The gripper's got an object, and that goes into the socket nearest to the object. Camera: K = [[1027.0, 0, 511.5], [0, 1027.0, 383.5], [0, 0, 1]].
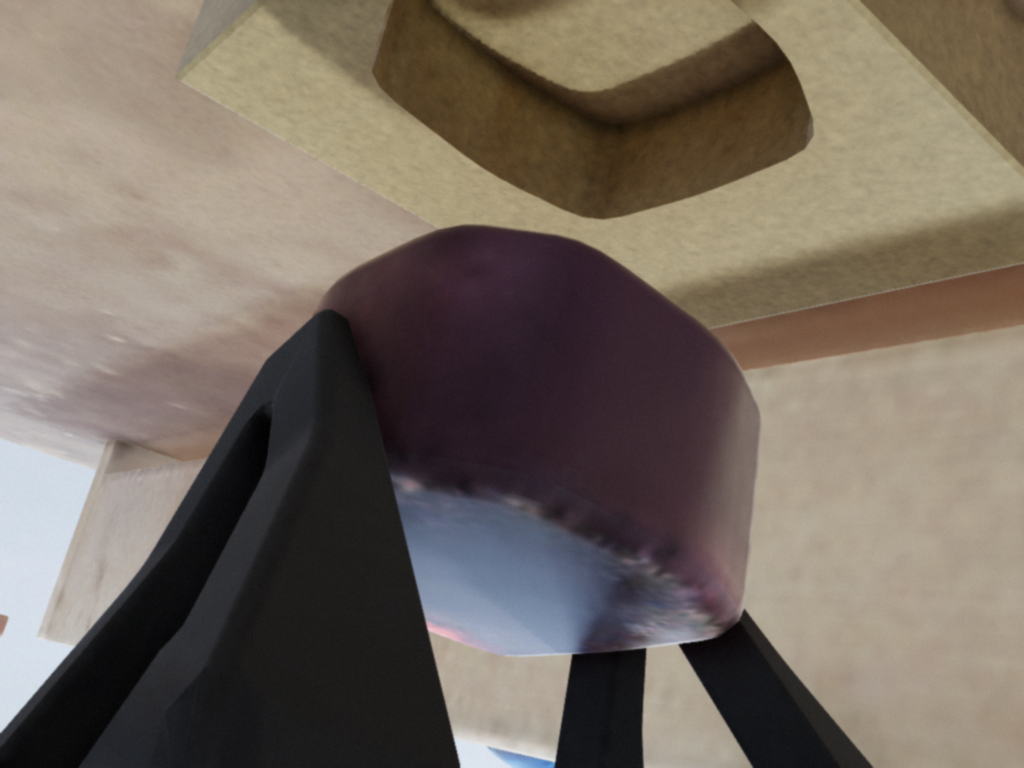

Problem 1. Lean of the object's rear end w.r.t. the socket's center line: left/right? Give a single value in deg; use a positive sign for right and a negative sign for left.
0

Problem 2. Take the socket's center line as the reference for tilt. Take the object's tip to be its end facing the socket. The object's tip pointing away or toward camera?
away

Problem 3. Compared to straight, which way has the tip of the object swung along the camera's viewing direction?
Away from the camera

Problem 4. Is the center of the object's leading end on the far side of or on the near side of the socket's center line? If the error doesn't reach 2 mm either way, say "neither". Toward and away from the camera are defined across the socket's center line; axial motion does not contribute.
far side

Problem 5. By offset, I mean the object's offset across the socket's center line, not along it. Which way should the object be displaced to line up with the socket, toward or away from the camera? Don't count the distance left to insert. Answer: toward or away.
toward
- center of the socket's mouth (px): x=582, y=101
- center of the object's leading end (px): x=528, y=367
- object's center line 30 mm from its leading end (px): x=487, y=549
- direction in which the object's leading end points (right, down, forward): [0.20, -0.85, 0.48]
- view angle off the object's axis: 60°
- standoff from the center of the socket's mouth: 42.9 mm
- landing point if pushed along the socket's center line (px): x=581, y=132
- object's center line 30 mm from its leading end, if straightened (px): x=484, y=558
